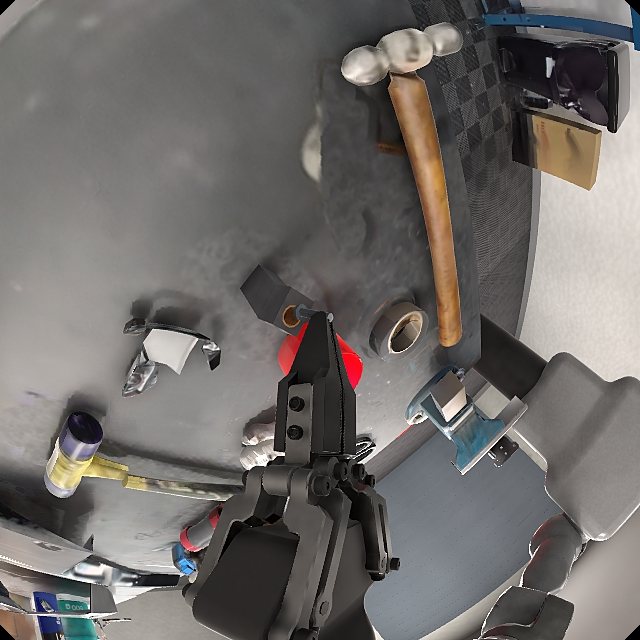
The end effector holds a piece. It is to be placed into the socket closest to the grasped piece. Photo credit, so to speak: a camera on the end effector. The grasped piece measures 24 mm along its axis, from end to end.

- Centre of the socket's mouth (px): (292, 316)
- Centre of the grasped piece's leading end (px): (296, 311)
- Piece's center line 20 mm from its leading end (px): (326, 317)
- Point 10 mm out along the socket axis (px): (301, 319)
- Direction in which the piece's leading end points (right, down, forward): [-0.71, -0.15, 0.69]
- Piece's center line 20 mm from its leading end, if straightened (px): (319, 317)
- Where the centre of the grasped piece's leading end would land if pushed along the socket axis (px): (287, 308)
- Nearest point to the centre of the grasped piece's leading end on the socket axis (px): (300, 318)
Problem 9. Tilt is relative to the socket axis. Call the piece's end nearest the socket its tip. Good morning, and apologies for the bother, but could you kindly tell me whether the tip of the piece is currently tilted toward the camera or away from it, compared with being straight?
Toward
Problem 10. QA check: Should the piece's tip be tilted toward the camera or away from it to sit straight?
The tip should be tilted 11° away from the camera.
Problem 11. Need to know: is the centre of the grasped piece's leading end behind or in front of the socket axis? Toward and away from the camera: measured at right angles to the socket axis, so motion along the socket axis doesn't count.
In front
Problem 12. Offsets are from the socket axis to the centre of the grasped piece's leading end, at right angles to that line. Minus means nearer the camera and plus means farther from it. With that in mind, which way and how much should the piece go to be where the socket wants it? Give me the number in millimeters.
+4 mm
